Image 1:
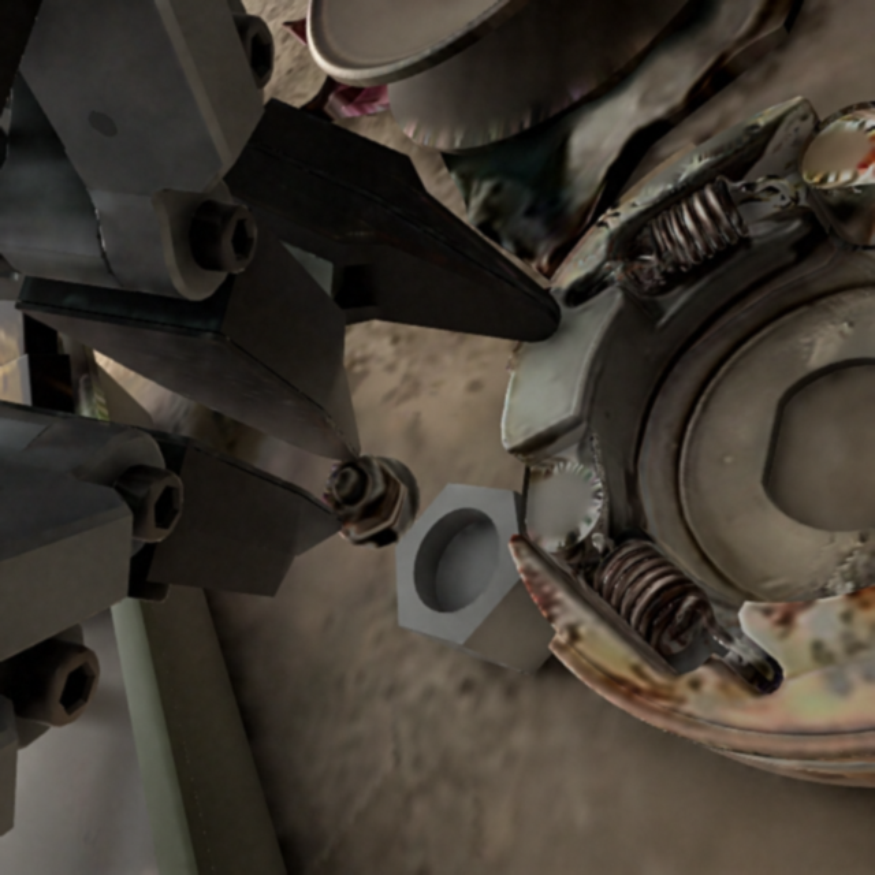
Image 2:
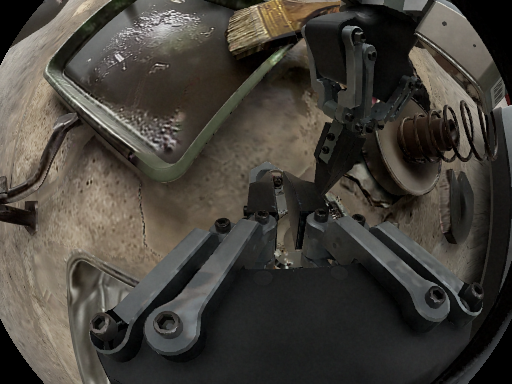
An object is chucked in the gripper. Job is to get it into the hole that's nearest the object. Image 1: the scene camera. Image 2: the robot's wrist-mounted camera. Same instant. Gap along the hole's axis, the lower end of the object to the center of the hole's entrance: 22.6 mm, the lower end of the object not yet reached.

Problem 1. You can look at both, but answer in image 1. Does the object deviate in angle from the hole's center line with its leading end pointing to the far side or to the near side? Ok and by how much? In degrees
24° to the far side
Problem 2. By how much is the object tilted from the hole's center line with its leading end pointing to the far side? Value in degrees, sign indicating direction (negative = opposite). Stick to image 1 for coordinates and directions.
24
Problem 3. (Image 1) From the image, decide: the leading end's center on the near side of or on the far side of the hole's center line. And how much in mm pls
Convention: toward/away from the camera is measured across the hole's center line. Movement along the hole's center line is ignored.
1.7 mm to the near side
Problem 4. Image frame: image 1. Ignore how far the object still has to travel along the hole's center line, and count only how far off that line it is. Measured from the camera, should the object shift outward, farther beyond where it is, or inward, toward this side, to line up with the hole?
Outward
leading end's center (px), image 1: x=376, y=502
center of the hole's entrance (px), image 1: x=455, y=559
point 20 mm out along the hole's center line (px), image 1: x=375, y=518
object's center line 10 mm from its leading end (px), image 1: x=350, y=485
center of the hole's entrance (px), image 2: x=267, y=179
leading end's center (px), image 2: x=275, y=178
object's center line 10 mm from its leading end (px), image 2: x=277, y=183
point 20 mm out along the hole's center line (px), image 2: x=271, y=176
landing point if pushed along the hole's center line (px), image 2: x=269, y=182
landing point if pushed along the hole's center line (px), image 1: x=467, y=551
